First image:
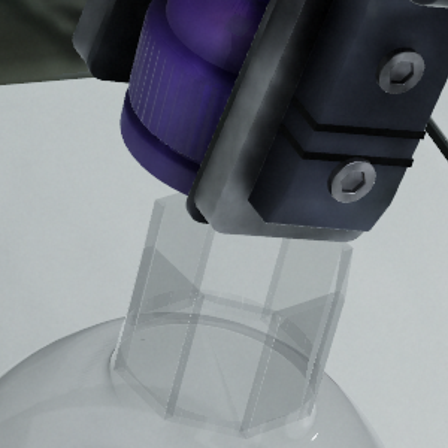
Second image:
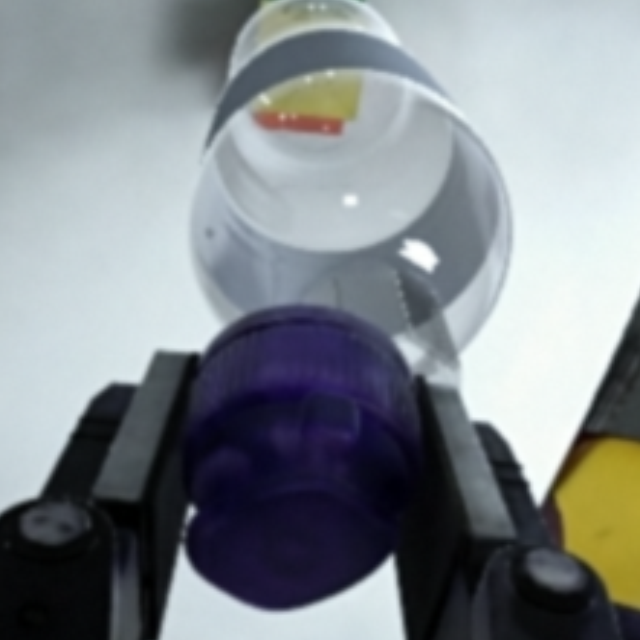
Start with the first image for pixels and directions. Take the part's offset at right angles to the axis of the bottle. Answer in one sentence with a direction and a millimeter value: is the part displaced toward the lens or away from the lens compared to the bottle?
It is displaced 13.2 mm away from the lens.
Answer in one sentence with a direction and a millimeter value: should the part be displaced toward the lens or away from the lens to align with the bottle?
It should be displaced 13.2 mm toward the lens.
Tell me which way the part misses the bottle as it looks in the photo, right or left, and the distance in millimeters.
Left, 3.5 millimeters
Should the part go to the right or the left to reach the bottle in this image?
The right
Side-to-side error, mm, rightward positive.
-3.5 mm
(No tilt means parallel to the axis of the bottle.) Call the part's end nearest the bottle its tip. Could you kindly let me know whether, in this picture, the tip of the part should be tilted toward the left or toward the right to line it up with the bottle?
The tip should be tilted toward the left.
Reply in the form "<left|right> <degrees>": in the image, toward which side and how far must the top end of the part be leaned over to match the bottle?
right 2
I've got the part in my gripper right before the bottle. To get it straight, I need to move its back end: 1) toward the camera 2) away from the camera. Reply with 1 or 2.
1
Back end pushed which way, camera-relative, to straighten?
Toward the camera.
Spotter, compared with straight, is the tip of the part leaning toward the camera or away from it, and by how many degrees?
Toward the camera, 3°
